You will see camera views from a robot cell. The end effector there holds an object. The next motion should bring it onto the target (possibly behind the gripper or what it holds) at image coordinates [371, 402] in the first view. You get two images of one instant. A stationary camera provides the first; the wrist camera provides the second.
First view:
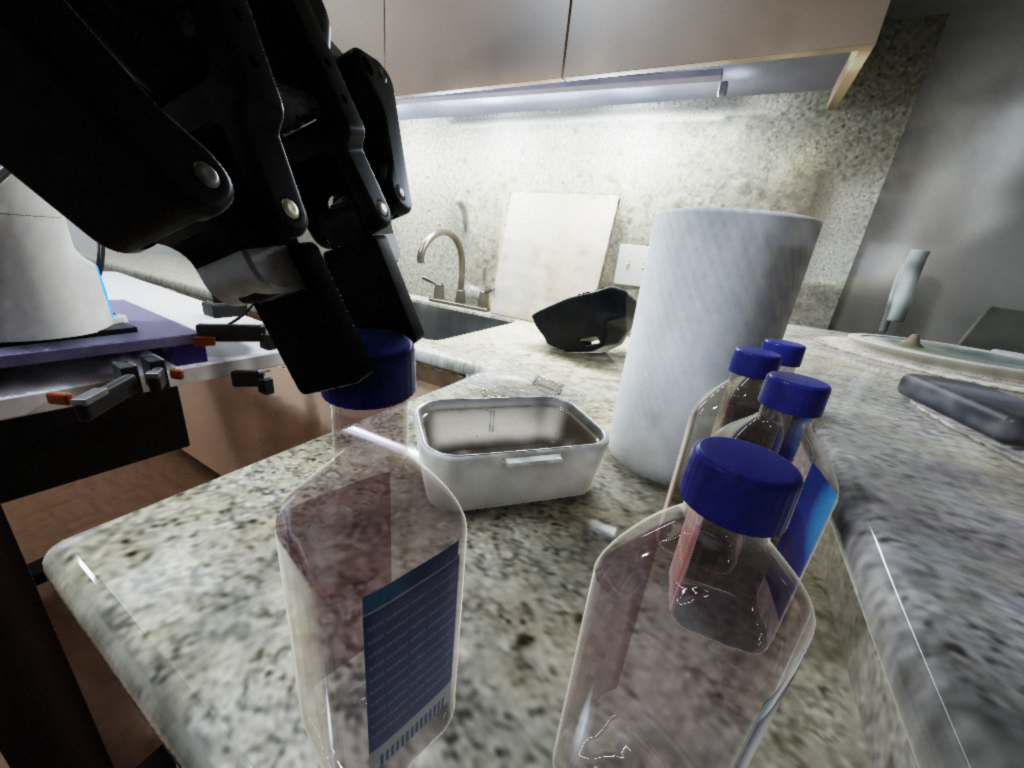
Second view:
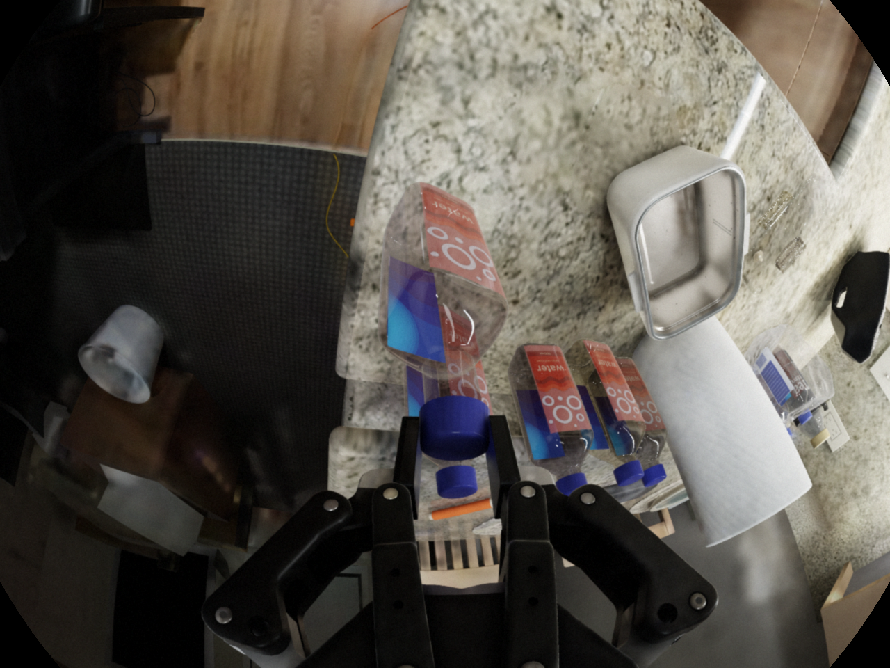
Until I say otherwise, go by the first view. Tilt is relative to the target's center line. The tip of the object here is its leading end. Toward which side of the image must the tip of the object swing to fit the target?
Left
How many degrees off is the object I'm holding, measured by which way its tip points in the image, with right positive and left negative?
2°
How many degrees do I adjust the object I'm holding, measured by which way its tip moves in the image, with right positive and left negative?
-2°
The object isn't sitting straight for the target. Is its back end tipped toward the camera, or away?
Toward
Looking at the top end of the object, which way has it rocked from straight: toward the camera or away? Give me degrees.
Toward the camera, 6°
